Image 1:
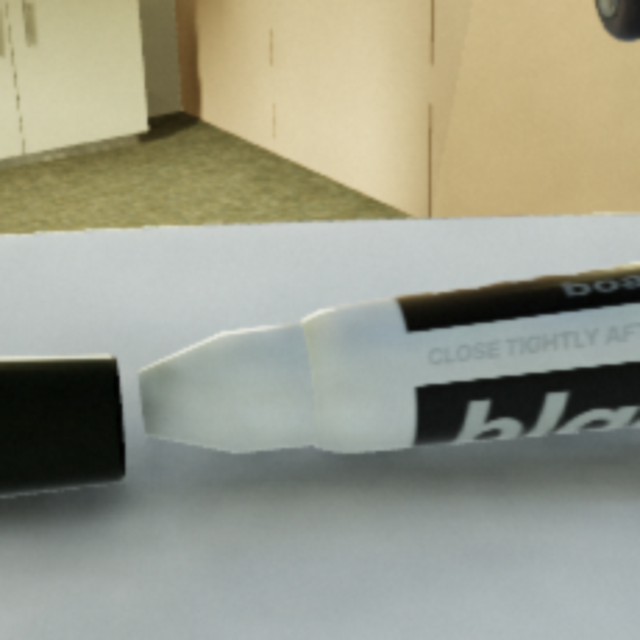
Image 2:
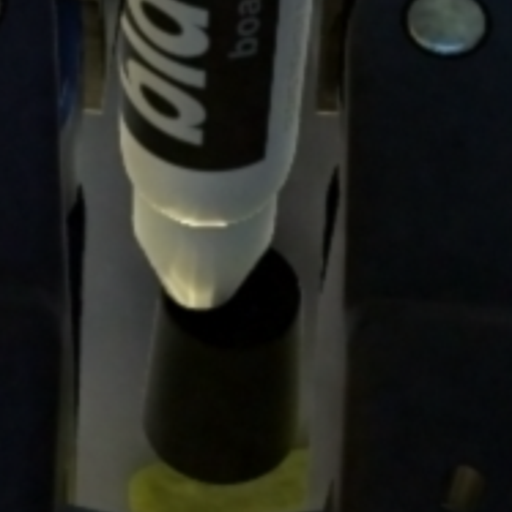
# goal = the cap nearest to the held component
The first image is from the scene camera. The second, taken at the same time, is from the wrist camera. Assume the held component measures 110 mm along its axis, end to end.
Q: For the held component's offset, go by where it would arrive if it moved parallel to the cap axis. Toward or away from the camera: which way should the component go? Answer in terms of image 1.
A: Toward the camera
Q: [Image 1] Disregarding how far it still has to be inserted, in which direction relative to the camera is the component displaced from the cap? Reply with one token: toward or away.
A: away
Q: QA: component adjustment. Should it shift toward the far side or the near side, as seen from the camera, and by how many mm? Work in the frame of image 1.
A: Near side, 3.0 mm
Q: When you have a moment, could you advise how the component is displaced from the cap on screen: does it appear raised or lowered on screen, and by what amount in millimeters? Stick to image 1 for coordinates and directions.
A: Raised, 1.7 mm
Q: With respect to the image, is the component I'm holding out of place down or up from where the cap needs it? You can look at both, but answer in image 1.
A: up
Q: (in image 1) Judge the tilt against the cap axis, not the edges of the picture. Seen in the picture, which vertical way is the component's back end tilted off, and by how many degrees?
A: Up, 2°
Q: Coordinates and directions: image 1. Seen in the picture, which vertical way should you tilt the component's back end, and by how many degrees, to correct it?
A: Down, 2°
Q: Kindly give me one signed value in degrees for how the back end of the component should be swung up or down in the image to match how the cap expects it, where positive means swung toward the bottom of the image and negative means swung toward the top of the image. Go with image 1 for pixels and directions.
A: +2°
